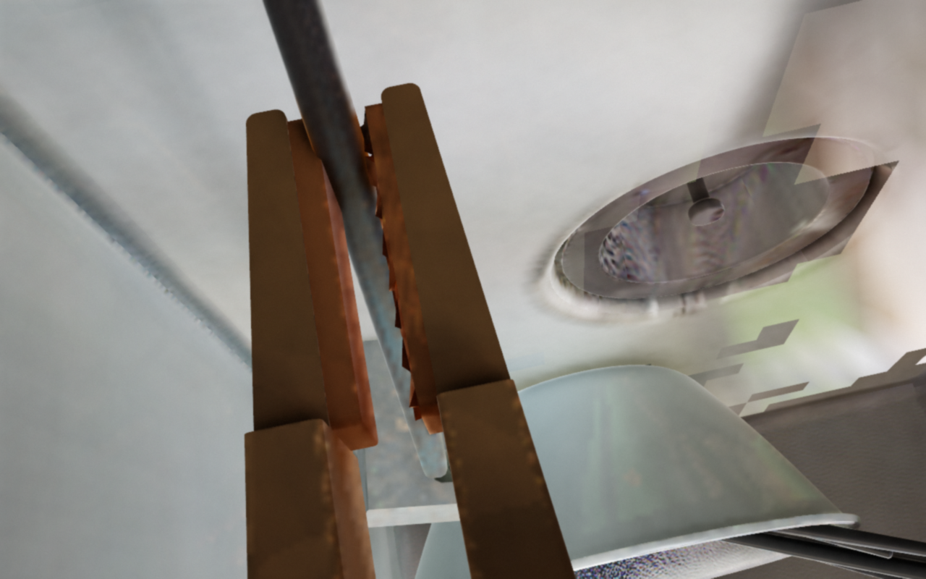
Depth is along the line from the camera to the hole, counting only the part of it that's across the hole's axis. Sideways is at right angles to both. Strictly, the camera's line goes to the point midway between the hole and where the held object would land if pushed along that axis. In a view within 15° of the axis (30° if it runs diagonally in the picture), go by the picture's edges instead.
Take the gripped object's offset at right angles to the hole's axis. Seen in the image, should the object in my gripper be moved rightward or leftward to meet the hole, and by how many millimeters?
Rightward, 3 mm
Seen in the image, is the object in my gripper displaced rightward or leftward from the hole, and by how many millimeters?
Leftward, 3 mm
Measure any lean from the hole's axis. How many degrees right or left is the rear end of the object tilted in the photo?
8° left.
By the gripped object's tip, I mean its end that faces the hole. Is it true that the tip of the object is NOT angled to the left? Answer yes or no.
yes
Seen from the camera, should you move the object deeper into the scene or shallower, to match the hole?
Deeper
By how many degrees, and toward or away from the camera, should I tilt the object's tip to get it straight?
10 degrees, toward the camera.
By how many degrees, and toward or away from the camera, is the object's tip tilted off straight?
10 degrees, away from the camera.
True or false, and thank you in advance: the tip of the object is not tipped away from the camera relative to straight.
False
